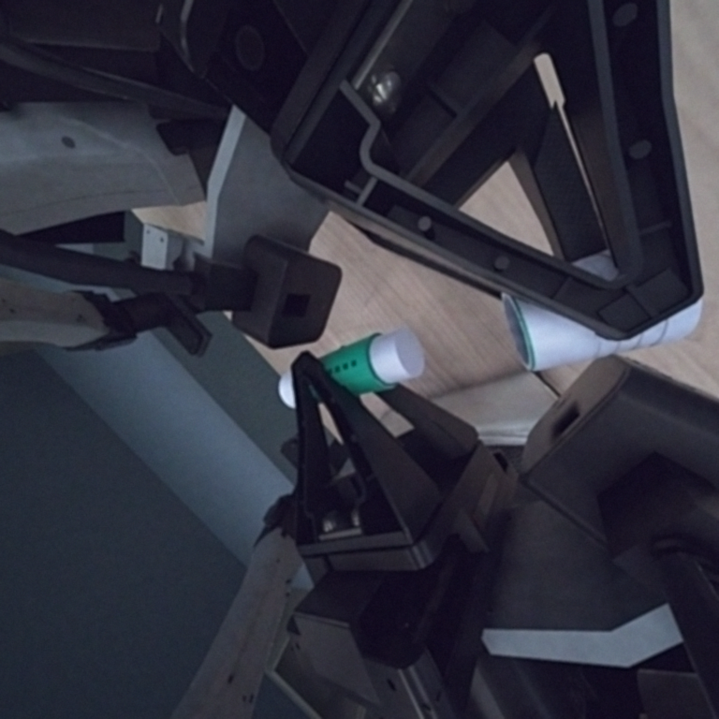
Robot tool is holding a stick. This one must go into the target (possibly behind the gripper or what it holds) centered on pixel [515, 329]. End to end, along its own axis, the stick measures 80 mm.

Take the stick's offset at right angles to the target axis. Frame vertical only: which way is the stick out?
Toward the top
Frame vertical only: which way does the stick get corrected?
Toward the bottom
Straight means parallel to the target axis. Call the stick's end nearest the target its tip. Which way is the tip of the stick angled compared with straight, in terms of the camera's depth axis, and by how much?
Toward the camera, 15°
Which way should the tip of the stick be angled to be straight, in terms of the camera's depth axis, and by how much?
Away from the camera, 15°
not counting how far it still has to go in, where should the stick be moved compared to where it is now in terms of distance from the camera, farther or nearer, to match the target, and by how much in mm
nearer, 9.4 mm
